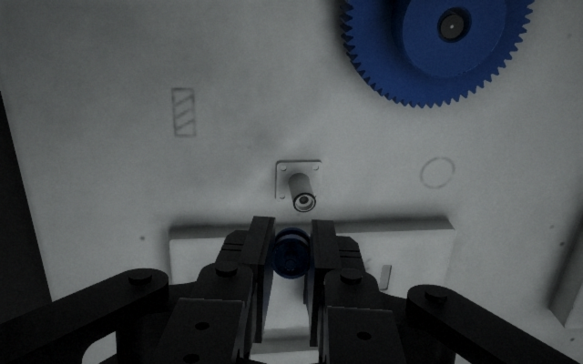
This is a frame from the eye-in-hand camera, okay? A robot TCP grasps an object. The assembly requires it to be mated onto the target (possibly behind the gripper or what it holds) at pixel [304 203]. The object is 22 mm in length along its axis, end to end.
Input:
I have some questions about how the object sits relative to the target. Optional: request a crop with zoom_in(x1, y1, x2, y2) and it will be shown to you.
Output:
zoom_in(190, 150, 380, 340)
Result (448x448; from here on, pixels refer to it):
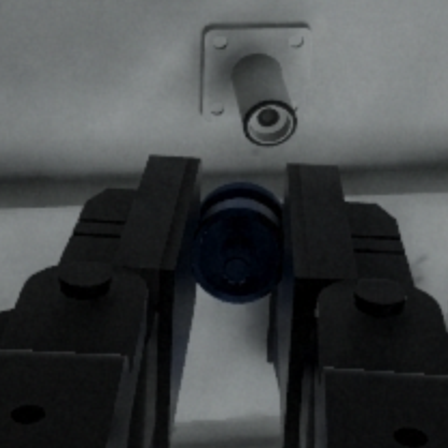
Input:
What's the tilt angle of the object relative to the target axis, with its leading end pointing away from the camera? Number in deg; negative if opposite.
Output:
25
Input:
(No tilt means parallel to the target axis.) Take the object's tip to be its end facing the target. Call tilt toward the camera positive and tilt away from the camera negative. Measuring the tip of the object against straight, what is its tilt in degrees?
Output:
-25°
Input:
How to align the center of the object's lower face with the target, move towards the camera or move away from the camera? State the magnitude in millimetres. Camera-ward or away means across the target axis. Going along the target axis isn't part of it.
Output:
Towards, 1.9 mm
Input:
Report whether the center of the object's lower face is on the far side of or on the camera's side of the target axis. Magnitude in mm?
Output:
Far side, 1.9 mm
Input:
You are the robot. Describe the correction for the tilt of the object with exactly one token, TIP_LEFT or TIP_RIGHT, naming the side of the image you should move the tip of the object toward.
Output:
TIP_LEFT
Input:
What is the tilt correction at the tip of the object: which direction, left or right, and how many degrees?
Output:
Left, 3°
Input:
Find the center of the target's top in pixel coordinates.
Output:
(270,125)
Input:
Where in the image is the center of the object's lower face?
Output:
(241,229)
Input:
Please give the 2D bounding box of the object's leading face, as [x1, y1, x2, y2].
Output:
[191, 181, 290, 277]
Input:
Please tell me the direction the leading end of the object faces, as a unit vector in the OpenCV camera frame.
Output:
[0.03, -0.10, 0.99]
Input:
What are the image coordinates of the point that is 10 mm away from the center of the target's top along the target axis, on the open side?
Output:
(280,161)
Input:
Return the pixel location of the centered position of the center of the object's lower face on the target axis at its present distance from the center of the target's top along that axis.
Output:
(293,205)
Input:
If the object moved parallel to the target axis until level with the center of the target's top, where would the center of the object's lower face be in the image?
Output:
(223,147)
